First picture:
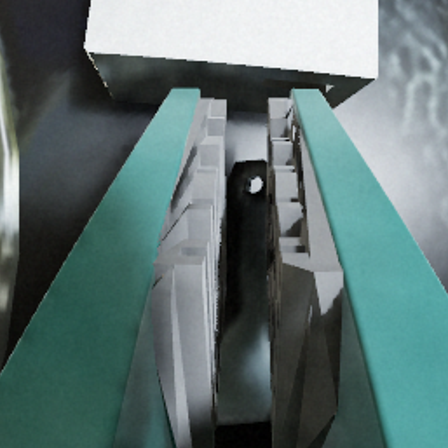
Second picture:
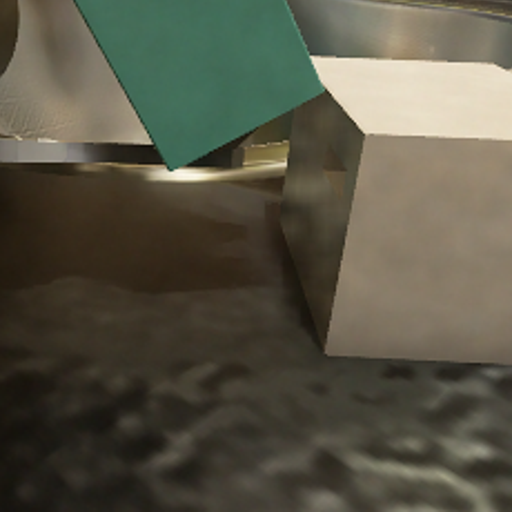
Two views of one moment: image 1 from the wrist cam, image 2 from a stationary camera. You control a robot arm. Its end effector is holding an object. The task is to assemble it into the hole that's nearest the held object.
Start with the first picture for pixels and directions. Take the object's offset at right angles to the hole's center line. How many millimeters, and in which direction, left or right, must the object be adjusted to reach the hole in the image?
5.8 mm, right
